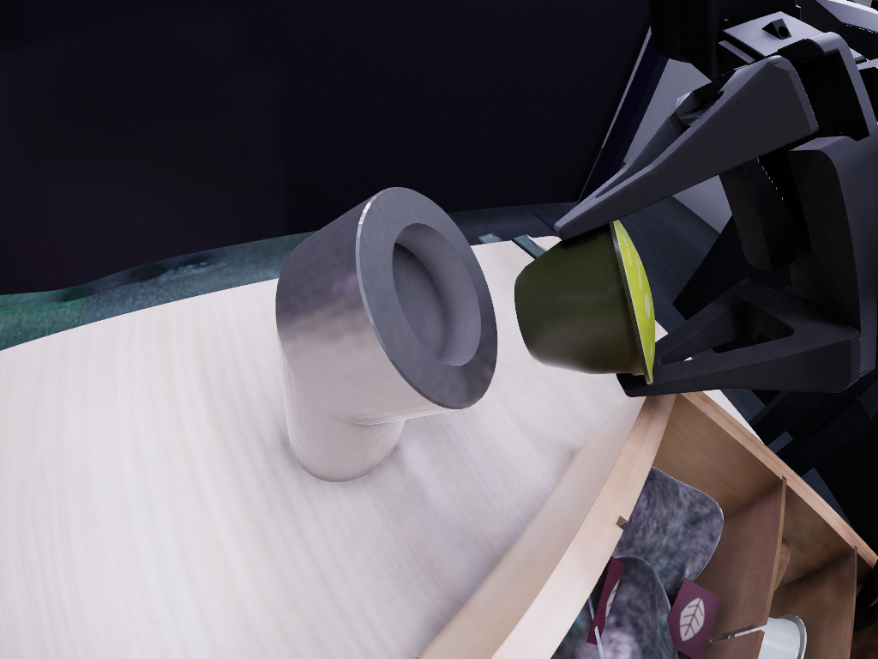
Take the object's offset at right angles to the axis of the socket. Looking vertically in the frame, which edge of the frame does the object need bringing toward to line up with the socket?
The top edge
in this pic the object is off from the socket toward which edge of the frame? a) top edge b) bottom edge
b
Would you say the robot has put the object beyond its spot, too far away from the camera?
Yes
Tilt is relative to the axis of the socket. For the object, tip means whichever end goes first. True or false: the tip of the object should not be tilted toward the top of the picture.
True
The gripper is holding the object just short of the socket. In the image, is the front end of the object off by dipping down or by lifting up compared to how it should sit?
up
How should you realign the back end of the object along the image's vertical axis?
Tilt it up
